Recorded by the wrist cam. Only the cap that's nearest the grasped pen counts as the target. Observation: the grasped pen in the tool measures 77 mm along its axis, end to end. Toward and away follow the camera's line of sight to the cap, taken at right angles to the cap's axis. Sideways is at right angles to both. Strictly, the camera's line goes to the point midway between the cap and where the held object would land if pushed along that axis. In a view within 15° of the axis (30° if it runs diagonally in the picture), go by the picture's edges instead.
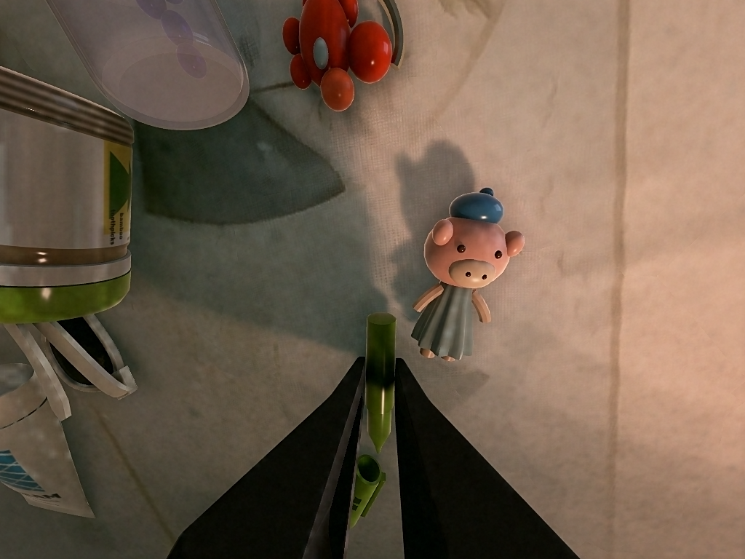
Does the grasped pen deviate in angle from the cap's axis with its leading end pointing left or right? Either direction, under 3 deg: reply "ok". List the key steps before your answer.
Leading end at (378, 452)
50 mm back along its center line: (380, 369)
If it were straight, that would be at (418, 376)
The difference has a component of 36.8 px left
At about 2.2 px/mm, that's 36.8 / 2.2 = 16.7 mm
Its rear end leans asin(16.7 / 50) = 20° that way, so its leading end points right
Answer: right
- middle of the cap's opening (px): (368, 468)
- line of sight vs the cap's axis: 41 deg
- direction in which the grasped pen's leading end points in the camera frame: [-0.01, 0.97, 0.24]
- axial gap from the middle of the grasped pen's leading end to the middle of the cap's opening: 12.5 mm
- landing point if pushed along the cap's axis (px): (369, 468)
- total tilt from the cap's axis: 22 deg
